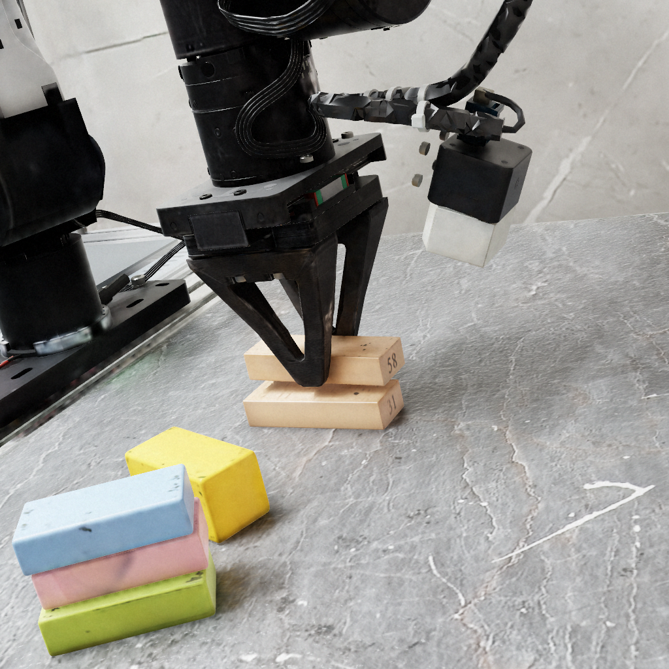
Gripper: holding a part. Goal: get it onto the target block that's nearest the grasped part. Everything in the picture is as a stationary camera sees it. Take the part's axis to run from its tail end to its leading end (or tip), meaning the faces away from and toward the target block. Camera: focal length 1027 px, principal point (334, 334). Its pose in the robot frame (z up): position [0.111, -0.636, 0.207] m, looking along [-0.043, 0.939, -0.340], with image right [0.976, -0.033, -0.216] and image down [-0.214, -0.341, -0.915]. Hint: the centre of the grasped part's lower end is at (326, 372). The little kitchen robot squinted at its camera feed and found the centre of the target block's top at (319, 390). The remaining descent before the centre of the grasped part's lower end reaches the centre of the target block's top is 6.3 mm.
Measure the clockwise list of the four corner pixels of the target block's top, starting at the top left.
(240, 401), (266, 378), (399, 378), (378, 402)
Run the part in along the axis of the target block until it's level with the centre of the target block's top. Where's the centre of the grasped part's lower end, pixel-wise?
(328, 383)
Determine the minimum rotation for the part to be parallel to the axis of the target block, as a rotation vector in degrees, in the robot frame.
[-1, -2, 0]
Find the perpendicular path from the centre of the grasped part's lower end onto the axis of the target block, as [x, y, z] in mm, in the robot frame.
[-5.1, -4.9, 0.0]
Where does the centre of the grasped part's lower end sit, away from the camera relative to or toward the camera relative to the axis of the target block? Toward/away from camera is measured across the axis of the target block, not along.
Away
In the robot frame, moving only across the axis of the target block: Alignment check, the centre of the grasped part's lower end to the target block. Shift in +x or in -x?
-x
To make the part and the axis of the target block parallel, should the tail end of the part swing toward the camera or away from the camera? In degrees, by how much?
1 degree away
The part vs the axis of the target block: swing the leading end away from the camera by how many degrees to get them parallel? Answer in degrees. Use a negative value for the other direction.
-1
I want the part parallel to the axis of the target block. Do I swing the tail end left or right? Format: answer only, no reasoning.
Left
